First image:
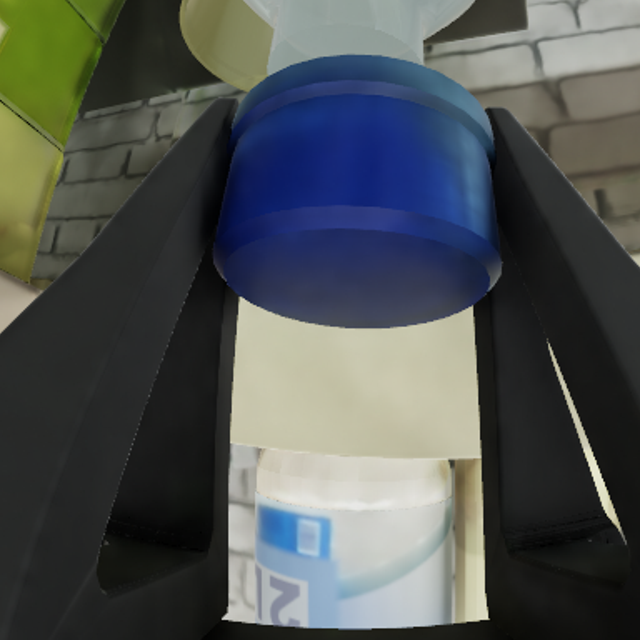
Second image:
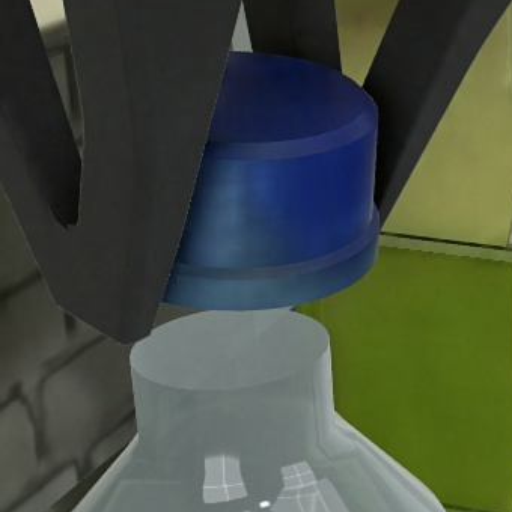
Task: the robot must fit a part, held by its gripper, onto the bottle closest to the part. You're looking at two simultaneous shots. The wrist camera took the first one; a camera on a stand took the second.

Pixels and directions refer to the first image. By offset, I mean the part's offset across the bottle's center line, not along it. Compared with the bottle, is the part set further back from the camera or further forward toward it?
Further forward
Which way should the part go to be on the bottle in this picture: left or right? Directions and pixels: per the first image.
left
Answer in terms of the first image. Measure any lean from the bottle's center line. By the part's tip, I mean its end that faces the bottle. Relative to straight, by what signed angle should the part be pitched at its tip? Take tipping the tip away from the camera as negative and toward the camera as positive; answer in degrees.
+8°
